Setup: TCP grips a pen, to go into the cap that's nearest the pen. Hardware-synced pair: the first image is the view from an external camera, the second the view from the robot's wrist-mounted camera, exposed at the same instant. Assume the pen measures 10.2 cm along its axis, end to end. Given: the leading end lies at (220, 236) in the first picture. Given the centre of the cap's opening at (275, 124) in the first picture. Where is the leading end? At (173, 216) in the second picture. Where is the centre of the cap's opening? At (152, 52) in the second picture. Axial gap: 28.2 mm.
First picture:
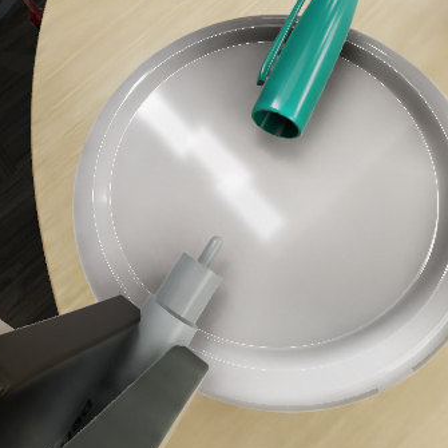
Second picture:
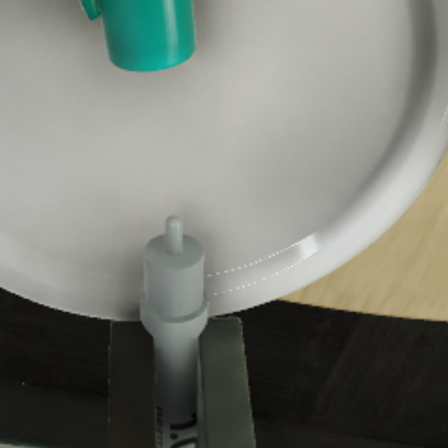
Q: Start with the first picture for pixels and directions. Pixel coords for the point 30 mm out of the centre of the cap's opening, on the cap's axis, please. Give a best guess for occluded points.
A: (216, 245)

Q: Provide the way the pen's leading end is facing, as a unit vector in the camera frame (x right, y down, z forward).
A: [0.55, -0.80, 0.23]

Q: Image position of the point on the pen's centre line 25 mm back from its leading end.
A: (149, 349)

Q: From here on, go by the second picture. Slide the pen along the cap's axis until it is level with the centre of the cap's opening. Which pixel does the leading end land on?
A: (151, 52)

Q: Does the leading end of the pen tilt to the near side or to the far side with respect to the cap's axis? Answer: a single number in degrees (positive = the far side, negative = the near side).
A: 0

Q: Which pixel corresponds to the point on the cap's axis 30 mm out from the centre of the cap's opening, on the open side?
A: (176, 226)

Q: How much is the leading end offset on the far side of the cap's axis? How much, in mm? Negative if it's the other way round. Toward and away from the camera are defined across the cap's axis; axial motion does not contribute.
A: 0

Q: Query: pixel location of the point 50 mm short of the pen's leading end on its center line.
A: (175, 439)

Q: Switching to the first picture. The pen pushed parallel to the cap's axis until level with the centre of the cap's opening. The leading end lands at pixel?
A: (274, 124)

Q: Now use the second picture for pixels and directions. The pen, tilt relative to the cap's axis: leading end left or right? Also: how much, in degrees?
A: right, 6 degrees

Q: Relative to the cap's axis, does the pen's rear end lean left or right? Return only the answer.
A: left

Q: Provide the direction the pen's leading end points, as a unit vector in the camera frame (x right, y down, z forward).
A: [-0.01, -0.87, -0.50]
